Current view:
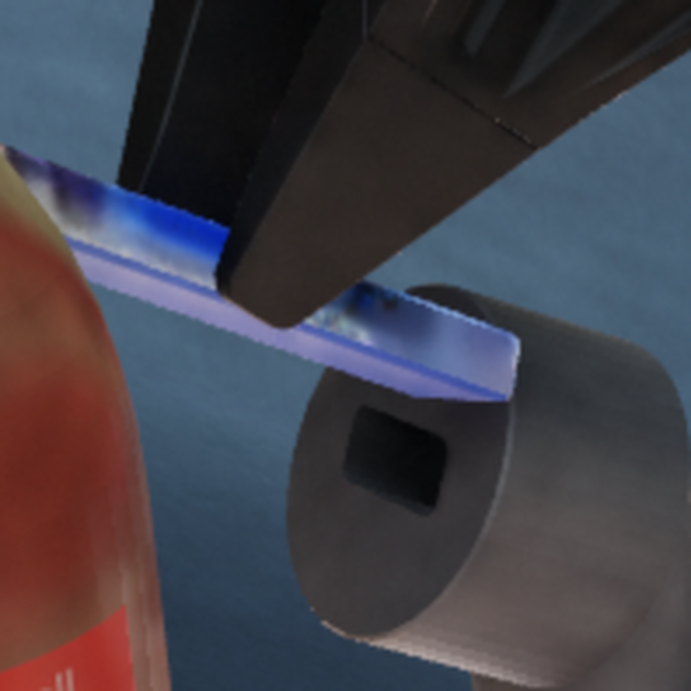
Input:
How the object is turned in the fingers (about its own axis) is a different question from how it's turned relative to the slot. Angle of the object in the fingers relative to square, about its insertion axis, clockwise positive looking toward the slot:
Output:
-11°

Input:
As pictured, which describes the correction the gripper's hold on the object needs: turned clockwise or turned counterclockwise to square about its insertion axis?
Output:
It needs to be turned clockwise.

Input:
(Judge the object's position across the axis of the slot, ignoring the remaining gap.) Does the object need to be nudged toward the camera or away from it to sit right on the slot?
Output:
Away from it

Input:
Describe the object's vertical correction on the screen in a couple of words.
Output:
Move it down

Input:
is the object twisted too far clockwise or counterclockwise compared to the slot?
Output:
counterclockwise

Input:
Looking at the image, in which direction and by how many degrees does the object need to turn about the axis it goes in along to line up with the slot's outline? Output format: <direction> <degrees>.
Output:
clockwise 11

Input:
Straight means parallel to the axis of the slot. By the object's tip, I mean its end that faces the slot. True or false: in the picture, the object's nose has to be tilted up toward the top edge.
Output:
True

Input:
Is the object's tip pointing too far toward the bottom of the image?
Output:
Yes
